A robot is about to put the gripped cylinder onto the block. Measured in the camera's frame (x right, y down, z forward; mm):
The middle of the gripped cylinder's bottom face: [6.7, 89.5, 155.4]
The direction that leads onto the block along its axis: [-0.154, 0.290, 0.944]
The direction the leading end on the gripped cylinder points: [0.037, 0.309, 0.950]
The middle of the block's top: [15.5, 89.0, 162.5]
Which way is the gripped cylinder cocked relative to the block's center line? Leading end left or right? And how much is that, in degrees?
right, 11 deg
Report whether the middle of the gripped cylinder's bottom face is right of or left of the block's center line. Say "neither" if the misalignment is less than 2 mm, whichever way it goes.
left
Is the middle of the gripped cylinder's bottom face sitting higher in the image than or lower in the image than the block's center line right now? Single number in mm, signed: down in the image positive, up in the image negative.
2.6
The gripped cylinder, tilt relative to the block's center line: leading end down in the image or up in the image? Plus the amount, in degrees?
down, 1 deg
